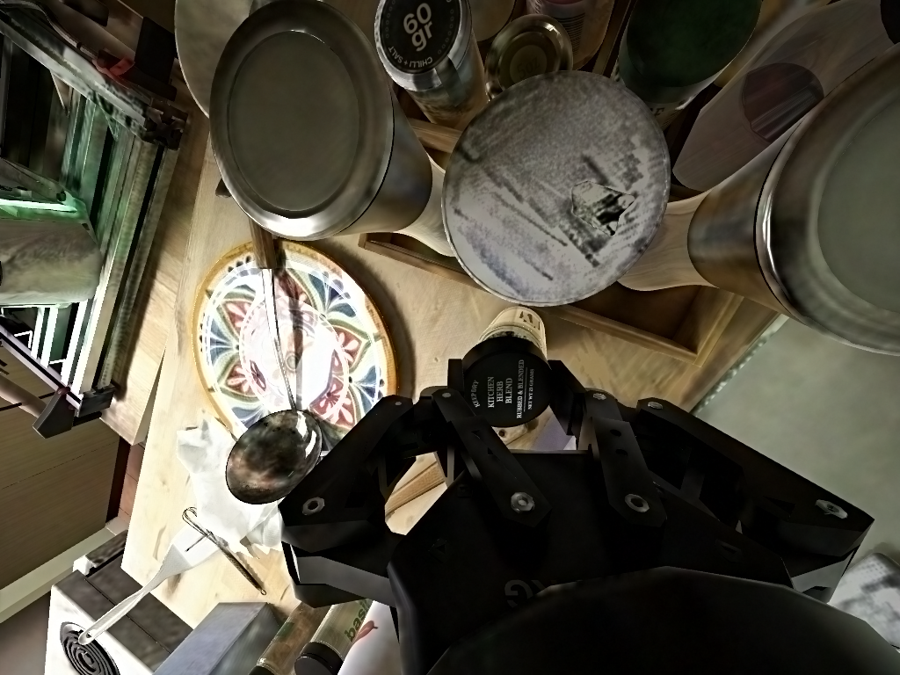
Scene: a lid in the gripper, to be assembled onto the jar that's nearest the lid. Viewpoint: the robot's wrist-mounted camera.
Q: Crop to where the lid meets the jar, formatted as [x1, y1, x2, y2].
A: [430, 250, 610, 430]
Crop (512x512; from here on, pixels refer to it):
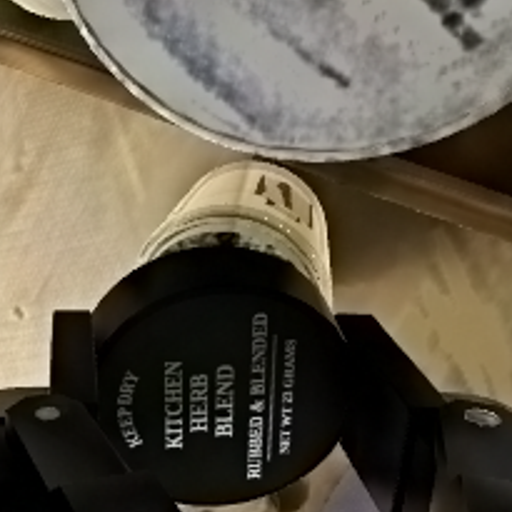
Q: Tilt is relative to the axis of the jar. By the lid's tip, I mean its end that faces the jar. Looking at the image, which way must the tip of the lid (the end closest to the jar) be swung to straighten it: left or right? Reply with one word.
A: right
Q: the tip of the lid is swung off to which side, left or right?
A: left
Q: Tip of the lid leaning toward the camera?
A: Yes
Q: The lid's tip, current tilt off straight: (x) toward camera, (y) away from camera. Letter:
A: x
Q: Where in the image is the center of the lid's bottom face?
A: (207, 359)
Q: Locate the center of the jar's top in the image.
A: (221, 321)
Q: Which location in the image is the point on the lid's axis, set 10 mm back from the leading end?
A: (215, 390)
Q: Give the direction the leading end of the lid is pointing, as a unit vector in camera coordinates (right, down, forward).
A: [0.00, -0.46, 0.89]
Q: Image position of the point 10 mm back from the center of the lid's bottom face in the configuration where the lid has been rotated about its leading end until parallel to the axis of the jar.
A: (201, 377)
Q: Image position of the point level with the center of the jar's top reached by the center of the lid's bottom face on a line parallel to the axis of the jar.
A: (220, 320)
